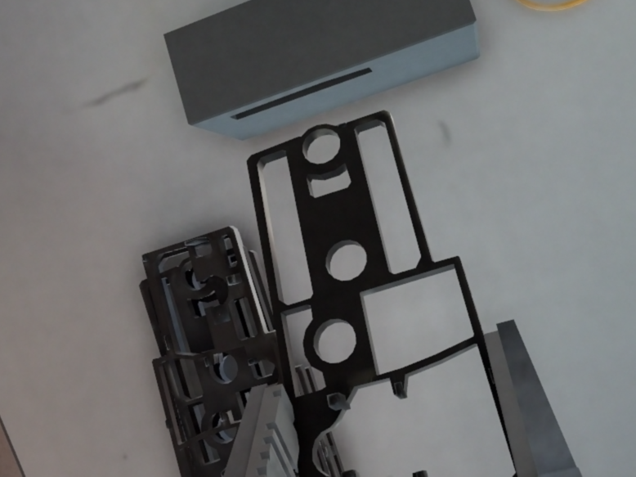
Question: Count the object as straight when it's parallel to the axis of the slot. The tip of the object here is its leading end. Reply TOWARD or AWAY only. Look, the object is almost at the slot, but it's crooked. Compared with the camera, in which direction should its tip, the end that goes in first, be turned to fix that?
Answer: TOWARD
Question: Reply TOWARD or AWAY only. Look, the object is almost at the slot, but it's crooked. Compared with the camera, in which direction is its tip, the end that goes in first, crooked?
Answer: AWAY
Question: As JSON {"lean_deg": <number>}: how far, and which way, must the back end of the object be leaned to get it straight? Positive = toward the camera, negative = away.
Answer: {"lean_deg": -21.5}
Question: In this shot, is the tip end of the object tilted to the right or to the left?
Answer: It's tilted to the right.
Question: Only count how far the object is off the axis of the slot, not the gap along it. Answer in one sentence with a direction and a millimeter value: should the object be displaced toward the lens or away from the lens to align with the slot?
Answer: It should be displaced 18.8 mm away from the lens.
